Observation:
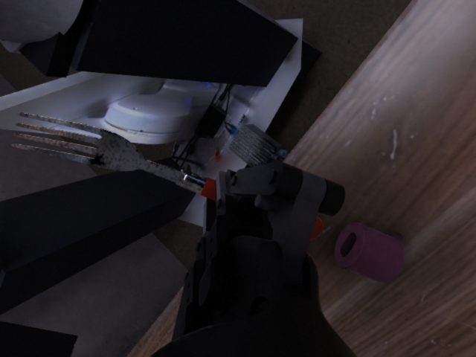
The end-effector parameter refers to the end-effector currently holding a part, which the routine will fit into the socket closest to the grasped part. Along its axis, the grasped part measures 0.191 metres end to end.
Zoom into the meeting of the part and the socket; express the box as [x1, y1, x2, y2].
[290, 190, 390, 290]
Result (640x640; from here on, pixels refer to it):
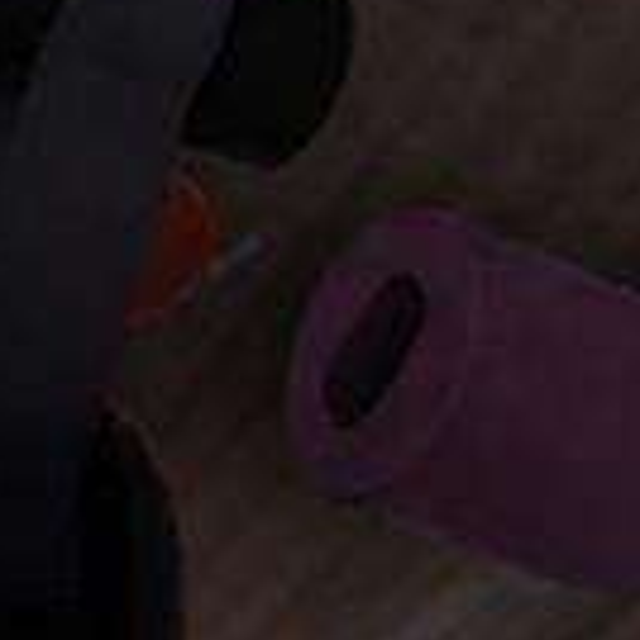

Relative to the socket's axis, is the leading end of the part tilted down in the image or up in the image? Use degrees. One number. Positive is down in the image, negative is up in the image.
-0.9

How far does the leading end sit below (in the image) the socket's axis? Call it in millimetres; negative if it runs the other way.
-1.6

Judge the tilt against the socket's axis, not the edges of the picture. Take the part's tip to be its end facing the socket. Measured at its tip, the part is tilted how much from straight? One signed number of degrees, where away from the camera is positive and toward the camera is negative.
+2.9°
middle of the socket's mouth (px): x=373, y=350
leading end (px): x=193, y=263
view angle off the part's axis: 61.6 deg
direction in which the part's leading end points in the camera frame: [0.91, 0.36, 0.21]
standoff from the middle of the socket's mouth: 23.0 mm
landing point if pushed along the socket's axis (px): x=377, y=336
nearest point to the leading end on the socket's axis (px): x=189, y=278
